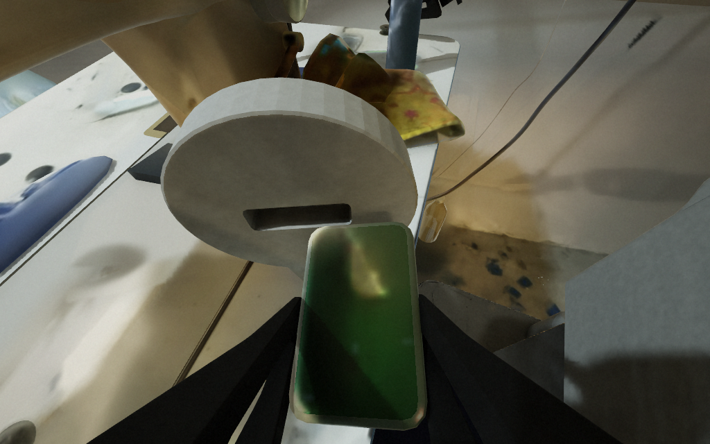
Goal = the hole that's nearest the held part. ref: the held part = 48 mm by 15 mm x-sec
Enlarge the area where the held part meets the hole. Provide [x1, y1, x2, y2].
[120, 74, 490, 444]
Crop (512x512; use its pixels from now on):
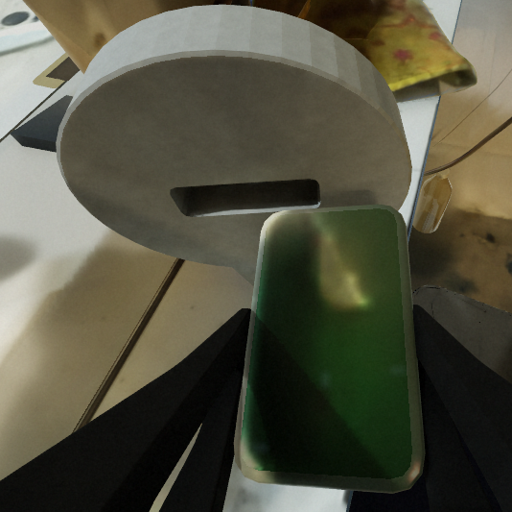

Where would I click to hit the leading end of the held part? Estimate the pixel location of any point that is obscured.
(333, 214)

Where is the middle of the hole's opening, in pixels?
(248, 199)

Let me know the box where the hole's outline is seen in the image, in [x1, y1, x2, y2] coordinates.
[165, 178, 321, 217]

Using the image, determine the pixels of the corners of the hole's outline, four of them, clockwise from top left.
(165, 188), (319, 178), (321, 208), (184, 217)

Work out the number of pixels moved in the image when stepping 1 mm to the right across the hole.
2.9

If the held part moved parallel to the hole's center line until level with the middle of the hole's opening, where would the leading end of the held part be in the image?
(332, 194)

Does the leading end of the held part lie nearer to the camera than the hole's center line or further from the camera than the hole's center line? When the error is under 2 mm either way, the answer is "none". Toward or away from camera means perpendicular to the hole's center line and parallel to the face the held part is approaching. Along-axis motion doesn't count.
nearer

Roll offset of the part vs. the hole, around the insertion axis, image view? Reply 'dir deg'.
ccw 10

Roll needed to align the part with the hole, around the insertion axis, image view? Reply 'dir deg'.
cw 10

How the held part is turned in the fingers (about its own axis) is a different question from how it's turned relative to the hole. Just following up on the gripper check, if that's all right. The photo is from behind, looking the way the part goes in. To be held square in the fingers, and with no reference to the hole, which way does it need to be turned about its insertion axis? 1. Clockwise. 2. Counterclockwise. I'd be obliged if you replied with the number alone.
1

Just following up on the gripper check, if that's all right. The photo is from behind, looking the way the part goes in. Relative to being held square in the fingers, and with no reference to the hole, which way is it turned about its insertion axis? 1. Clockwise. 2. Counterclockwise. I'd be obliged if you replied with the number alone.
2

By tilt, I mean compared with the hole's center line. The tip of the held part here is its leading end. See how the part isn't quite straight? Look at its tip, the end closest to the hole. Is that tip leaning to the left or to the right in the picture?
Right

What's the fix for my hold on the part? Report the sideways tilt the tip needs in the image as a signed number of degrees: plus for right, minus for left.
-5°

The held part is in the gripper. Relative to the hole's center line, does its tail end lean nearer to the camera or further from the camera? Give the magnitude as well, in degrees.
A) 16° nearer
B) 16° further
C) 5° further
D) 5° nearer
C

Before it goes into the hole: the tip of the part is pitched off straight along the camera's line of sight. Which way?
Toward the lens

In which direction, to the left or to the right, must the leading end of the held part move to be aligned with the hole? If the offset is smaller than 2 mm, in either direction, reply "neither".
left
